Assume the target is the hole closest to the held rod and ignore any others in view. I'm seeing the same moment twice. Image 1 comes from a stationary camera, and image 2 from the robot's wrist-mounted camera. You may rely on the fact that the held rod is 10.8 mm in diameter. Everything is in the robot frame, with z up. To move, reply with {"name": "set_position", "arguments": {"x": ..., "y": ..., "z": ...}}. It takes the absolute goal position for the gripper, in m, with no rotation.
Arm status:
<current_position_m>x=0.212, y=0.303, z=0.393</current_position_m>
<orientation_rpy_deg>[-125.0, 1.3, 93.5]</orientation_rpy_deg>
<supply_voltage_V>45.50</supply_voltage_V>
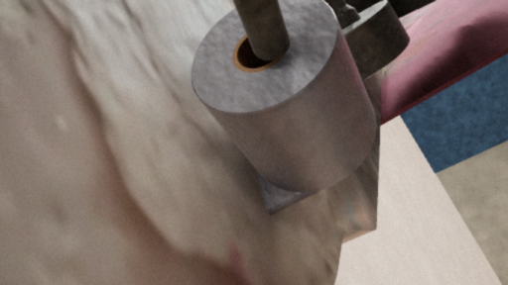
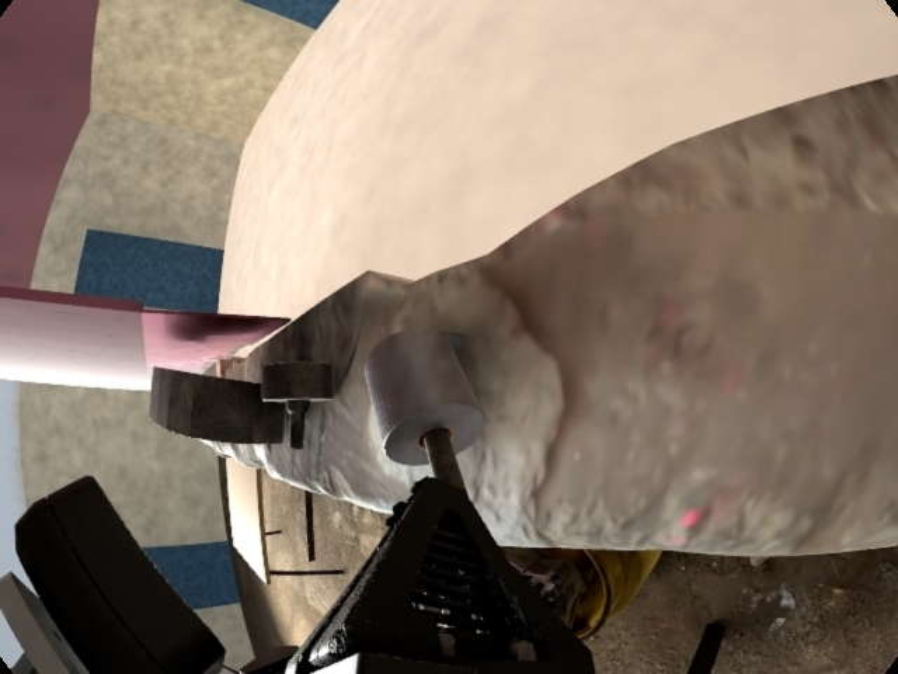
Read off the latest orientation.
[-125.0, 1.3, 93.5]
